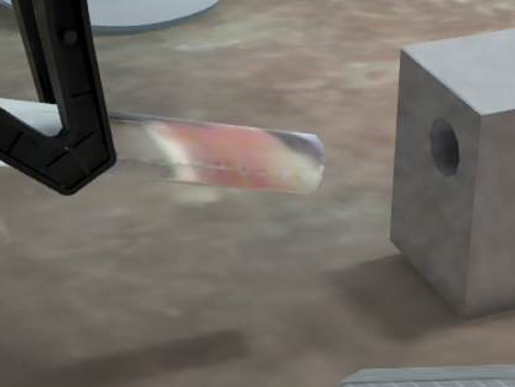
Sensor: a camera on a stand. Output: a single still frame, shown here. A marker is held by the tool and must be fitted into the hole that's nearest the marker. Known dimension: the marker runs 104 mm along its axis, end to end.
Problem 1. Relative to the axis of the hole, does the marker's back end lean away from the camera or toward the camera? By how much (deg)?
toward, 5°

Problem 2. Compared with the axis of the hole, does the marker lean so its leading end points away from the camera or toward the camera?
away

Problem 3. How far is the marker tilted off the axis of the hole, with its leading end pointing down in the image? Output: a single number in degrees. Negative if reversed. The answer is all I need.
+15

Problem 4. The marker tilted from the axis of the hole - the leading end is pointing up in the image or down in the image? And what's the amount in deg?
down, 15°

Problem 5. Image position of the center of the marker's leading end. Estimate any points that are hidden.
(311, 164)

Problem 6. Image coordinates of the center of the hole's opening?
(444, 147)

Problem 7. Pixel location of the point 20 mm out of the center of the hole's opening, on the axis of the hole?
(369, 161)

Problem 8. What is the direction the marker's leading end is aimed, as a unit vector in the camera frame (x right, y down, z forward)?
[0.87, 0.10, 0.47]

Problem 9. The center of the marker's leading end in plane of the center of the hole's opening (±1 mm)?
no

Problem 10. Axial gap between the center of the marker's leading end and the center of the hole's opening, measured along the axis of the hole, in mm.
34.7 mm

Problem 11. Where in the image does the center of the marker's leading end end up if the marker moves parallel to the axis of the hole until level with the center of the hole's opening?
(442, 139)
